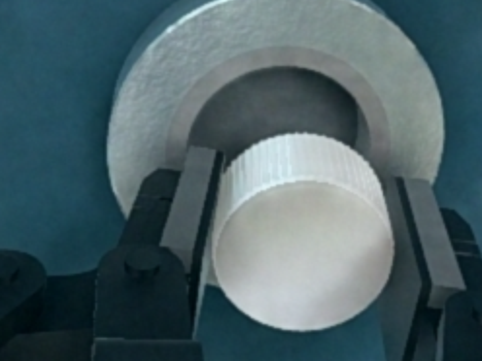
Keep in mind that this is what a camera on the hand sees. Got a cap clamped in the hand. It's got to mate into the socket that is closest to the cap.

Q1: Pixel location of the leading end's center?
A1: [298, 209]

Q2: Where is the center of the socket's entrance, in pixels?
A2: [279, 153]

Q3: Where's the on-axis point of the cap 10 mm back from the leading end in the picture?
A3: [301, 236]

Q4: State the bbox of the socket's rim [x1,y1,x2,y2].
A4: [186, 66, 370, 233]

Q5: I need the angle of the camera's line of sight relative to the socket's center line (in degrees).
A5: 27

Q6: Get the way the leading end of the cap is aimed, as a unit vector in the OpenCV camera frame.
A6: [0.00, -0.38, 0.93]

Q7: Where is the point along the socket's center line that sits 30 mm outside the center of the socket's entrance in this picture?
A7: [304, 234]

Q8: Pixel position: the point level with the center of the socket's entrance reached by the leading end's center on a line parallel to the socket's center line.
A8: [293, 194]

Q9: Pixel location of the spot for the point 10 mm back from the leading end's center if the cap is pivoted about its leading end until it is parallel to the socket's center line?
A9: [306, 236]

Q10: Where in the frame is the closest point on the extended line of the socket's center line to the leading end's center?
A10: [283, 167]

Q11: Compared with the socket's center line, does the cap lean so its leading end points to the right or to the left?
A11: Right

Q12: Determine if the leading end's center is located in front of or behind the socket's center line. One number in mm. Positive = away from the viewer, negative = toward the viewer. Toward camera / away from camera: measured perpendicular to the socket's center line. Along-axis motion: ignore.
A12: 10

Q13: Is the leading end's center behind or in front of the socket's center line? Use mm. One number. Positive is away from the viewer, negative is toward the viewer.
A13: 10
